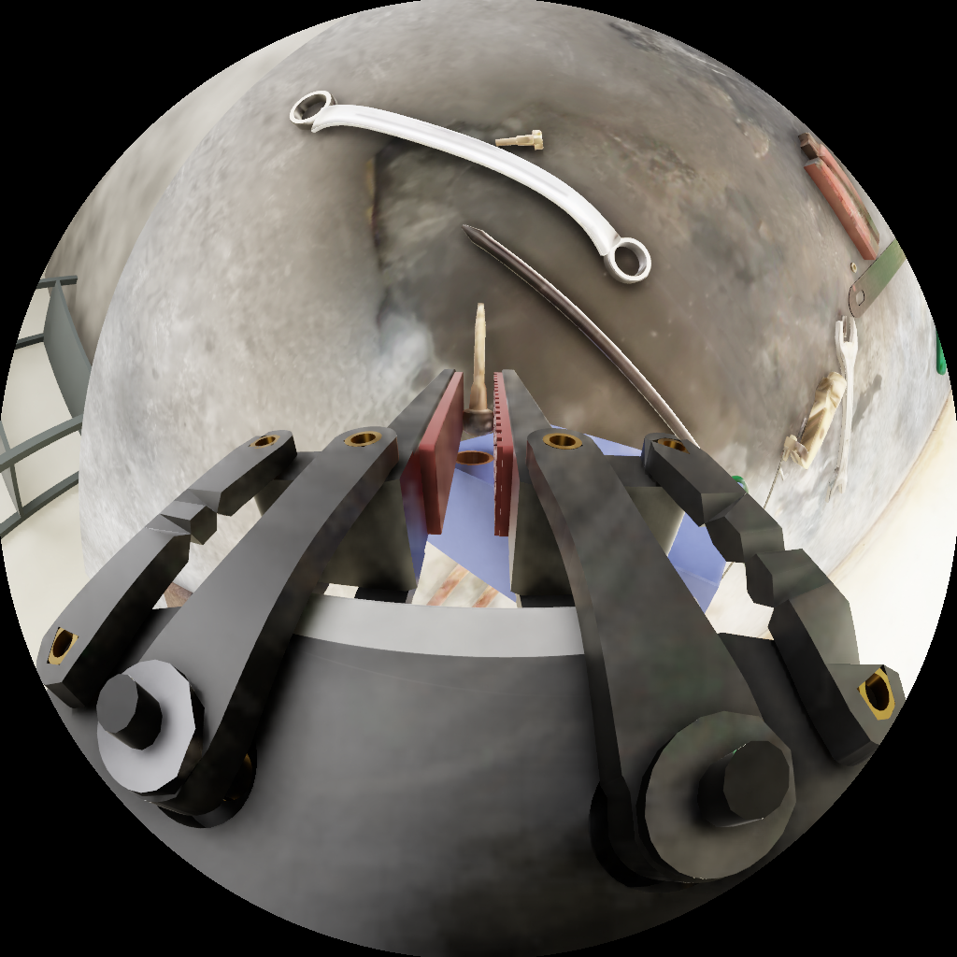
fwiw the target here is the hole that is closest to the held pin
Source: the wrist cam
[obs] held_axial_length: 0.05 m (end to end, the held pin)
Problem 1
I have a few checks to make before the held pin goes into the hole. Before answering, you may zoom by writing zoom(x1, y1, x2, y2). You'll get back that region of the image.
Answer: zoom(360, 280, 570, 490)
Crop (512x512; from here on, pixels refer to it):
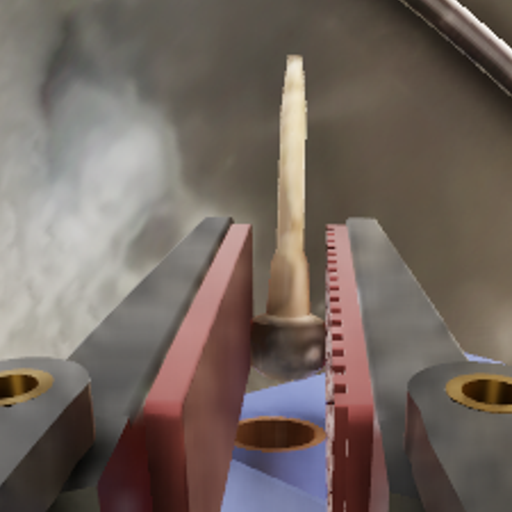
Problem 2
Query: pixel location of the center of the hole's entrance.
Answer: x=273, y=433
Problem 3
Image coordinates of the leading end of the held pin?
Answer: x=286, y=376
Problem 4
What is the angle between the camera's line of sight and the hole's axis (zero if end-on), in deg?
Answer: 69
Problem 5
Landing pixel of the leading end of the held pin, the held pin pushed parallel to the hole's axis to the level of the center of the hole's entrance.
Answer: x=286, y=427
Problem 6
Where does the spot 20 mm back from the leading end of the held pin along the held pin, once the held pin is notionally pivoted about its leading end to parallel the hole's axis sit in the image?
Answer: x=288, y=249
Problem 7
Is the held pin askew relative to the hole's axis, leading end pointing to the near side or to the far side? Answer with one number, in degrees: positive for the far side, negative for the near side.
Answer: 0
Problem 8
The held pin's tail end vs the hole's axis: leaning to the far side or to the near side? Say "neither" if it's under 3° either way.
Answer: neither
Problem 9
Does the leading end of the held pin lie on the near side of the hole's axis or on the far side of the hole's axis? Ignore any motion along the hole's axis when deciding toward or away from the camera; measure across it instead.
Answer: Far side
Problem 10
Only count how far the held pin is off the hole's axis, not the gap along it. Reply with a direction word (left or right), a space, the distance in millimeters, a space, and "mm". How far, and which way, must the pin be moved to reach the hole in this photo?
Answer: left 2.0 mm
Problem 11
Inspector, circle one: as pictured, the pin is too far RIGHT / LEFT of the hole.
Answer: Right
